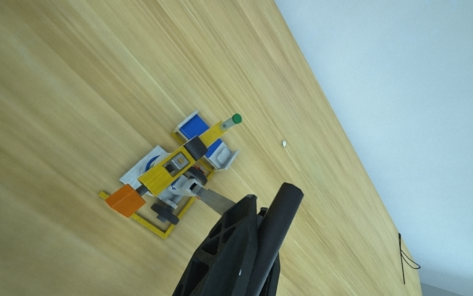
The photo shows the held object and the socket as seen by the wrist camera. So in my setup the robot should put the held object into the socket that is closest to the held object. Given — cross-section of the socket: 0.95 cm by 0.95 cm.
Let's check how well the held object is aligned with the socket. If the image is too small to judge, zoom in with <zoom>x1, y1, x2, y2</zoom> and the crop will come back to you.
<zoom>130, 150, 230, 250</zoom>
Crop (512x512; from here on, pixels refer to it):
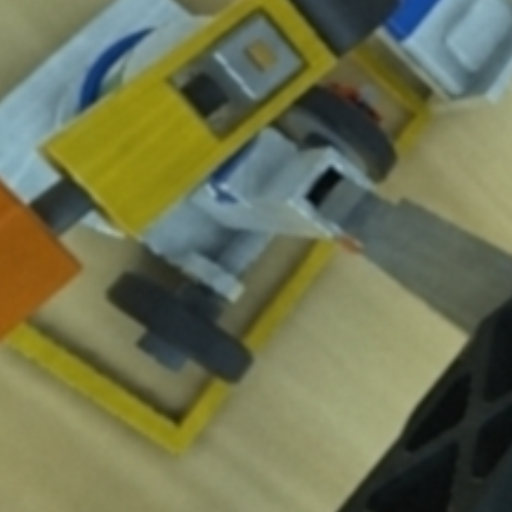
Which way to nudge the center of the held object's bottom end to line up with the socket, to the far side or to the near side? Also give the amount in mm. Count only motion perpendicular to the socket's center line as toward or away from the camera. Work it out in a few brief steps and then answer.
Leading end at (339, 202), socket at (334, 193)
Gap along the axis ≈ 11.3 mm
Pushed straight in, it lands at (320, 202)
Its miss has a component of 13.1 px to the near side
Scale that way ≈ 4.31 px/mm
Offset = 13.1 / 4.31 = 3.0 mm
=> Far side, 3.0 mm
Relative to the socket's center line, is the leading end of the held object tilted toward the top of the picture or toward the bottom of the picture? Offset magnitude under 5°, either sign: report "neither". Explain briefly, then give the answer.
Leading end at (339, 202)
50 mm back along its center line: (457, 278)
If it were straight, that would be at (457, 204)
The difference has a component of 73.8 px toward the bottom of the picture
At about 6.61 px/mm, that's 73.8 / 6.61 = 11.2 mm
Its tail end leans asin(11.2 / 50) = 13° that way, so its leading end points toward the top of the picture
=> Up
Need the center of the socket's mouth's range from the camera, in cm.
18.2 cm
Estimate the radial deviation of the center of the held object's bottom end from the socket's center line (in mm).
3.6 mm
